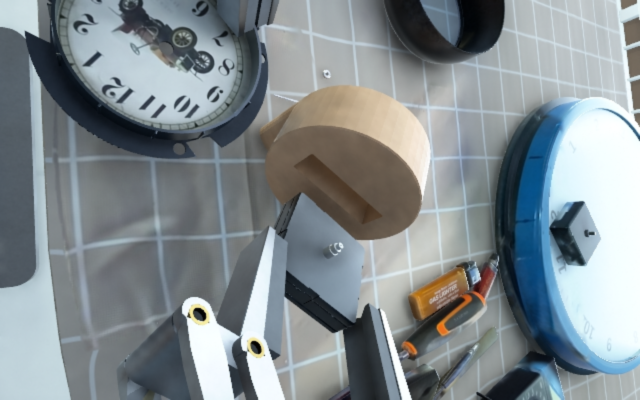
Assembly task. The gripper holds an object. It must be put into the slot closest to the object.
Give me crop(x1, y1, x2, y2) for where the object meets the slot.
crop(170, 150, 410, 390)
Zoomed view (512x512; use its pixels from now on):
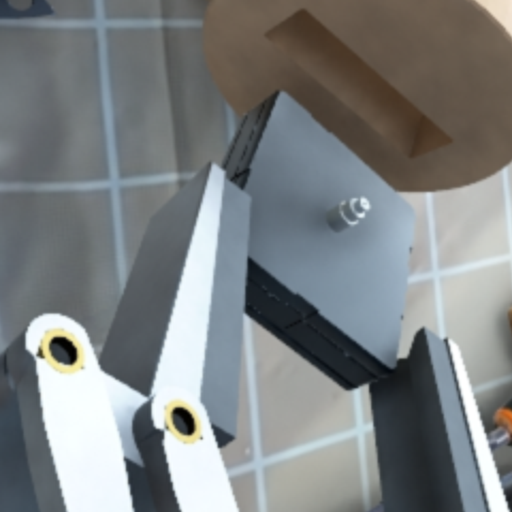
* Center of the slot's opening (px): [360, 89]
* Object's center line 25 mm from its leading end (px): [316, 225]
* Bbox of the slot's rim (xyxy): [262, 7, 455, 159]
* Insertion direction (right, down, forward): [0.31, -0.73, 0.61]
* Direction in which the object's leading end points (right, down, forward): [0.19, -0.60, 0.78]
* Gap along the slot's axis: 14.4 mm
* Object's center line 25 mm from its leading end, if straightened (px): [304, 235]

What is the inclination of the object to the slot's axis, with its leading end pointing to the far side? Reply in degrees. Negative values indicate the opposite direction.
+13.8

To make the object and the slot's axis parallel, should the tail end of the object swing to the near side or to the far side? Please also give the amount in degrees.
13.8° to the far side

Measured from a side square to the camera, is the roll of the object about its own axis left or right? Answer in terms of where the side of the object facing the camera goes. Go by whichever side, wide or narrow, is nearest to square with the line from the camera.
Right

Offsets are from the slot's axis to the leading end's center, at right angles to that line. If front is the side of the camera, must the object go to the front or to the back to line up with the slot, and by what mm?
To the front, 17.0 mm.

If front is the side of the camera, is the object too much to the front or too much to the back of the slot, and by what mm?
Too much to the back, 17.0 mm.

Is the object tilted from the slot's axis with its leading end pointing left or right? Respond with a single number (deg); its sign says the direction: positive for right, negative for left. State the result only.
-4.0

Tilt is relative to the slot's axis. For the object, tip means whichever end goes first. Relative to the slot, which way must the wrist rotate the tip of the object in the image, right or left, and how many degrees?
Right, 4.0 degrees
